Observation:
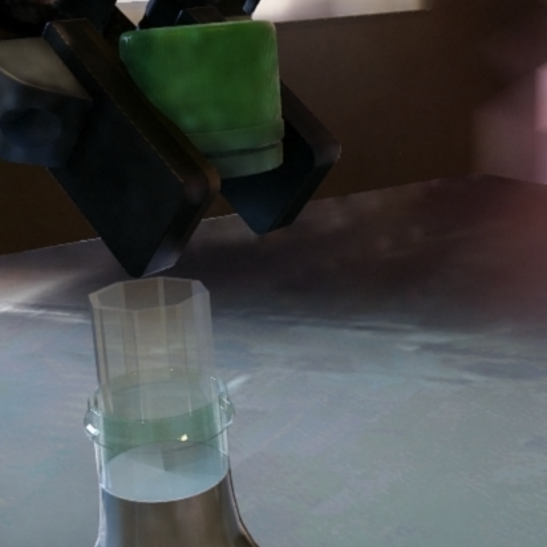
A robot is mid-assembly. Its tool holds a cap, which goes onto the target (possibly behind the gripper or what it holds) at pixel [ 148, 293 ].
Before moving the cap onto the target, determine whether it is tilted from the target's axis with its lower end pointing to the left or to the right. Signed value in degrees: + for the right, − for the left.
0.4

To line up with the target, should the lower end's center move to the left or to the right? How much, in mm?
11.6 mm left

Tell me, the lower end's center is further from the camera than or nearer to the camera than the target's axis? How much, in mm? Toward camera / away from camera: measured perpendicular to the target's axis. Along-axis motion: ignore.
3.2 mm further

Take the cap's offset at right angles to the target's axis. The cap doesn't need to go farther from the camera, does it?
No, it doesn't.
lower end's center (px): [207, 167]
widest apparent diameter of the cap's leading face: 150 px
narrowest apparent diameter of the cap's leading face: 24 px
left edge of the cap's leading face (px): [132, 174]
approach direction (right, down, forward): [0.07, 0.96, 0.25]
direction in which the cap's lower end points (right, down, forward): [0.08, 0.96, 0.26]
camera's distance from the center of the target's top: 15.5 cm
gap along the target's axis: 19.7 mm
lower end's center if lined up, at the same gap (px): [137, 176]
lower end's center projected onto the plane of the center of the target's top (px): [216, 282]
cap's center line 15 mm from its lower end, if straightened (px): [200, 75]
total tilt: 0.4 deg
